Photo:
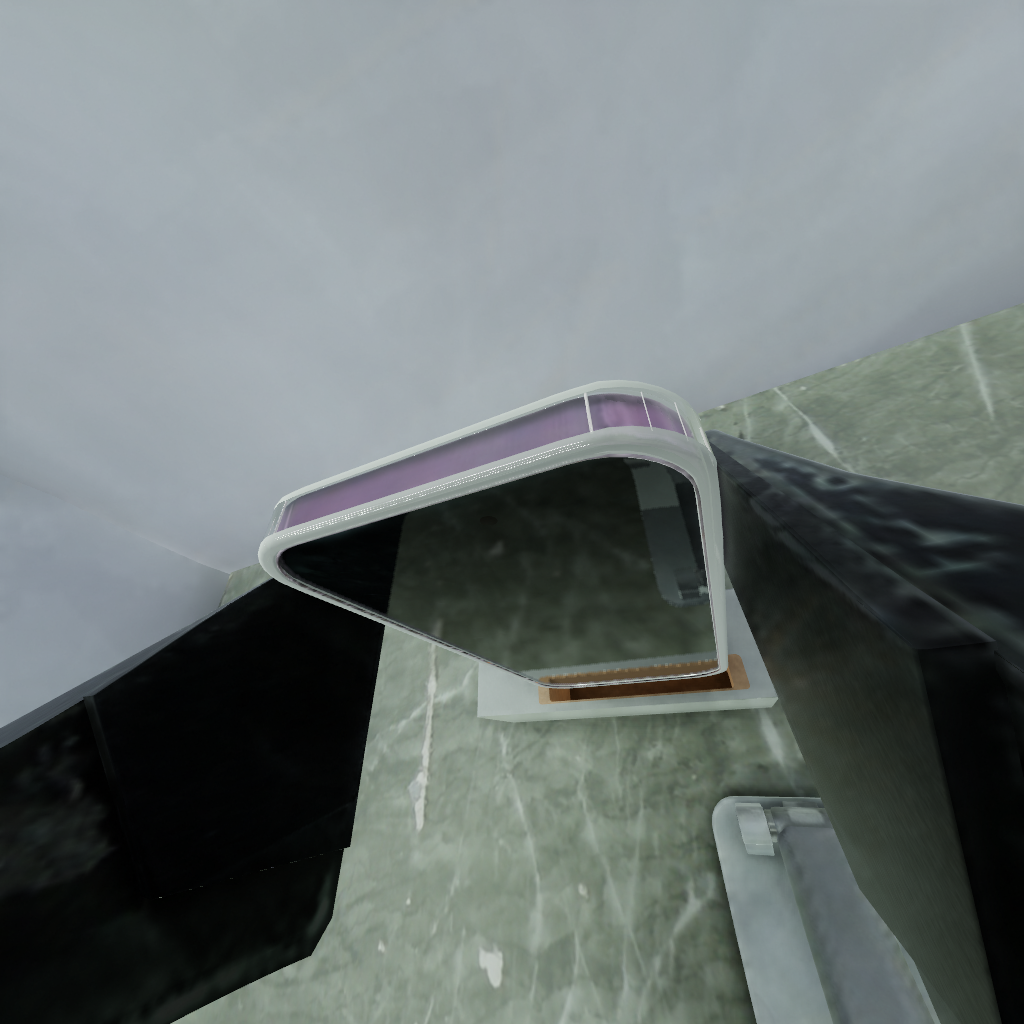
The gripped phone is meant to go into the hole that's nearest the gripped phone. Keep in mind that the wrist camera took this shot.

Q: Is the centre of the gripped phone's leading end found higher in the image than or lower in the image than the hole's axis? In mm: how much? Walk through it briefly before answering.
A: Leading end at (629, 670), hole at (632, 680)
Gap along the axis ≈ 1.8 mm
Pushed straight in, it lands at (629, 671)
Its miss has a component of 9.6 px up in the image
Scale that way ≈ 2.5 px/mm
Offset = 9.6 / 2.5 = 3.8 mm
So: higher, 3.8 mm
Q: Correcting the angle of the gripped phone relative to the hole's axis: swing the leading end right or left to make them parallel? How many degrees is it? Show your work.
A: Leading end at (629, 670)
50 mm back along its center line: (599, 644)
If it were straight, that would be at (597, 646)
The difference has a component of 1.7 px right
At about 2.94 px/mm, that's 1.7 / 2.94 = 0.6 mm
Its back end leans asin(0.6 / 50) = 1° that way, so its leading end points left
So: right, 1°
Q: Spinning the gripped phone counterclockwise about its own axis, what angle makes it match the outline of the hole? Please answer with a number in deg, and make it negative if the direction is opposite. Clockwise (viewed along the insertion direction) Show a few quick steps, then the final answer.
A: Across its leading end, its midline runs from (563, 677) to (703, 663)
Matched to the hole, that would run from (563, 677) to (703, 663)
So it's rolled about 0°
So: 0
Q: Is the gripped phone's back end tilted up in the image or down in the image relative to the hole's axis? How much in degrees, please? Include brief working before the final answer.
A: Leading end at (629, 670)
50 mm back along its center line: (599, 644)
If it were straight, that would be at (597, 646)
The difference has a component of 2.5 px up in the image
At about 3.09 px/mm, that's 2.5 / 3.09 = 0.8 mm
Its back end leans asin(0.8 / 50) = 1° that way, so its leading end points down in the image
So: up, 1°
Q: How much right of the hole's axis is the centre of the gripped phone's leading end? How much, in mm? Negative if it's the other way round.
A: -0.3
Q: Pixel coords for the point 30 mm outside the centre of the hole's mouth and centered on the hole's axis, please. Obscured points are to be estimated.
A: (615, 669)
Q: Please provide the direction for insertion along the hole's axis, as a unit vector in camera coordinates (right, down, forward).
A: [0.44, 0.47, 0.76]
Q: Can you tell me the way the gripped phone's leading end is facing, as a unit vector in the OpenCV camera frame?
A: [0.43, 0.49, 0.76]
